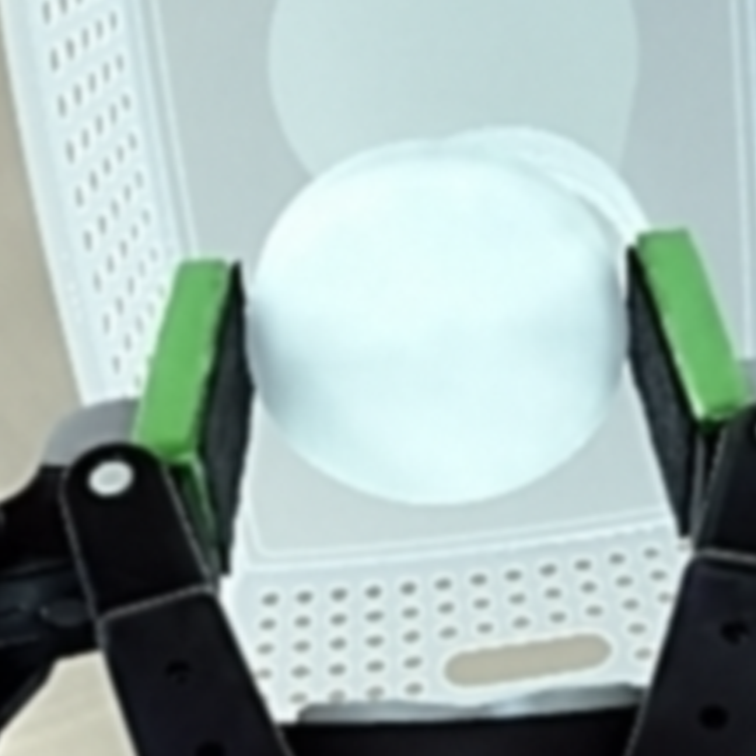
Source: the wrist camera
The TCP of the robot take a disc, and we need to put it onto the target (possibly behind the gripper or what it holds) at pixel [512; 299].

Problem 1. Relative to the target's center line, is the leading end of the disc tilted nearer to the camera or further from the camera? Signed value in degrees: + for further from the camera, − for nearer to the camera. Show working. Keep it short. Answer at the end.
Leading end at (436, 308)
10 mm back along its center line: (437, 339)
If it were straight, that would be at (438, 339)
The difference has a component of 0.4 px nearer to the camera
At about 6.38 px/mm, that's 0.4 / 6.38 = 0.1 mm
Its rear end leans asin(0.1 / 10) = 1° that way, so its leading end points further from the camera
Answer: 1
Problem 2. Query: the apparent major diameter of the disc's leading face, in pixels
361
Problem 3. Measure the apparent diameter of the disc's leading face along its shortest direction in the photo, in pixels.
321
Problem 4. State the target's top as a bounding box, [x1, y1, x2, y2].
[357, 153, 662, 430]
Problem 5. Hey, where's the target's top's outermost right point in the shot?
(665, 271)
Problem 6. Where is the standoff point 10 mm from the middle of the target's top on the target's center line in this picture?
(519, 329)
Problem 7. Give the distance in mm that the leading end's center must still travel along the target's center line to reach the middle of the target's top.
1.1 mm
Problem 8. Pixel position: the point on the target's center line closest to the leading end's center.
(513, 303)
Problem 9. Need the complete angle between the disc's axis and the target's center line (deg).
1
